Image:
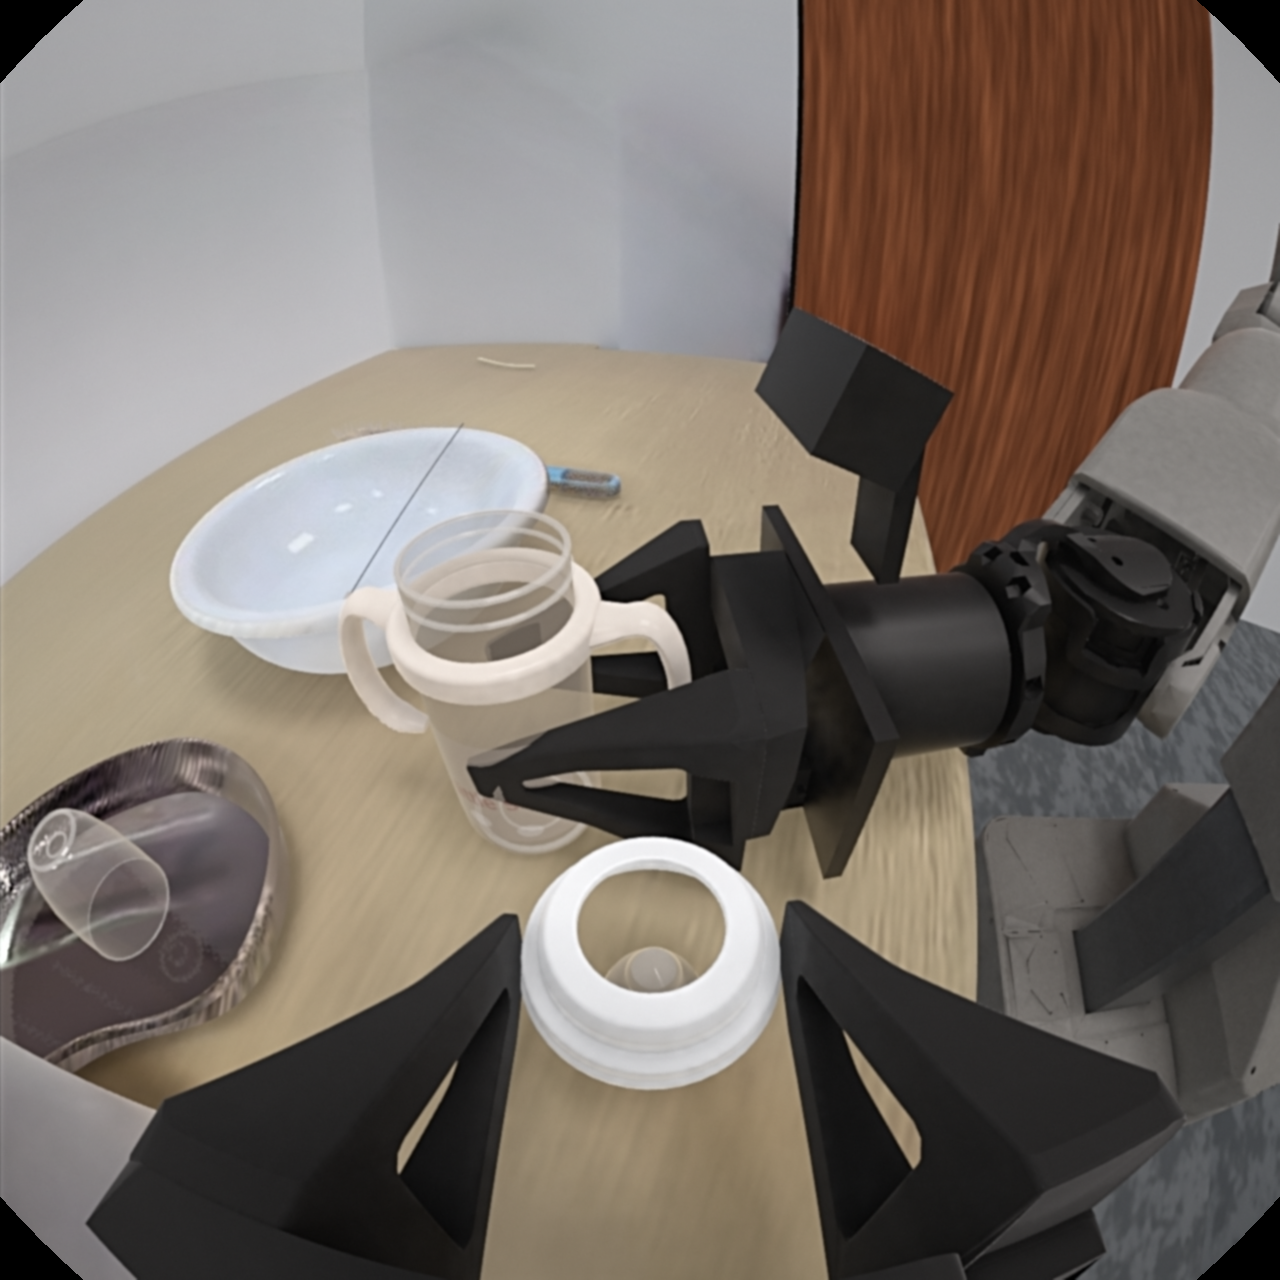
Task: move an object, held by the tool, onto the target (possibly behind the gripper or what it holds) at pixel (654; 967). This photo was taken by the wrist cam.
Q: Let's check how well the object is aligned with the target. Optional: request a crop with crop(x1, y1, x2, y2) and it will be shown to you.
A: crop(450, 800, 890, 1240)
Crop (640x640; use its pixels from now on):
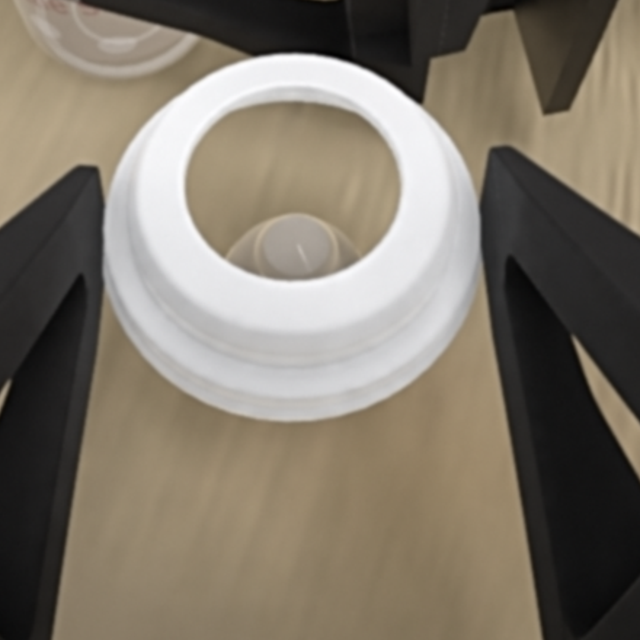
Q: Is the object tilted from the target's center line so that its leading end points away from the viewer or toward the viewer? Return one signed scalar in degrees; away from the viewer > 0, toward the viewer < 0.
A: -1
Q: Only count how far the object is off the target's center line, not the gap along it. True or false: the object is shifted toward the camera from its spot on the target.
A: True
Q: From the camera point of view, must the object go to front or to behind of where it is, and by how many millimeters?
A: To behind, 1.7 mm
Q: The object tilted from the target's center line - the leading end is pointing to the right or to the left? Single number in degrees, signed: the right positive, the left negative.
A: 0
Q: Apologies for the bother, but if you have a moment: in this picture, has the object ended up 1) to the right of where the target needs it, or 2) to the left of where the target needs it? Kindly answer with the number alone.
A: 2
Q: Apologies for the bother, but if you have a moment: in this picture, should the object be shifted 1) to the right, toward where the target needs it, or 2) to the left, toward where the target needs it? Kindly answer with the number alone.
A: 1
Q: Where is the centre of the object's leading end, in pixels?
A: (291, 242)
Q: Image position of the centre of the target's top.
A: (296, 243)
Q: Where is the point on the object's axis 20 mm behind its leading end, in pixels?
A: (293, 190)
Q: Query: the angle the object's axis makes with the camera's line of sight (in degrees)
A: 19 degrees
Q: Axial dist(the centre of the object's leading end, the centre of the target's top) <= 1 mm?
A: no
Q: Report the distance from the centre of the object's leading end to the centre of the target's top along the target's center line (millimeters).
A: 5.6 mm
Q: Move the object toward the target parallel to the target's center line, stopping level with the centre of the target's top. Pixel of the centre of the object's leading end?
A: (291, 253)
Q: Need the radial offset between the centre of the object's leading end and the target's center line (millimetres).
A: 1.8 mm
